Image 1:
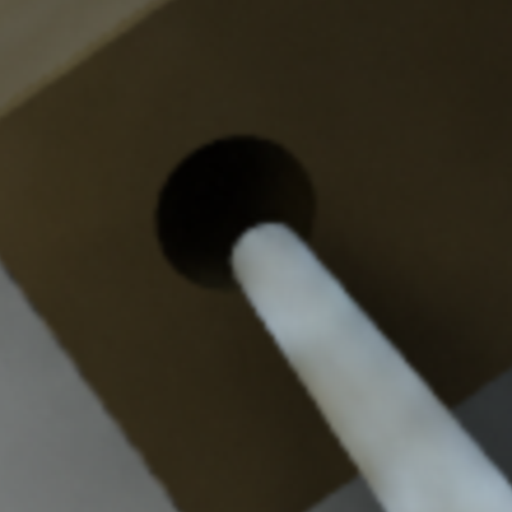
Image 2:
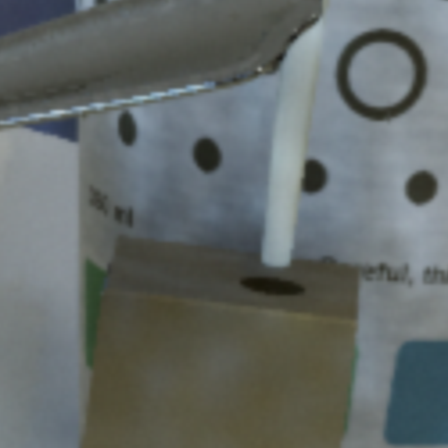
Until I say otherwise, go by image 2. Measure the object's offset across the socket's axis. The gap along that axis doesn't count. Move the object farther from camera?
No
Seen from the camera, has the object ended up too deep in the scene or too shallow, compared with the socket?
Too deep
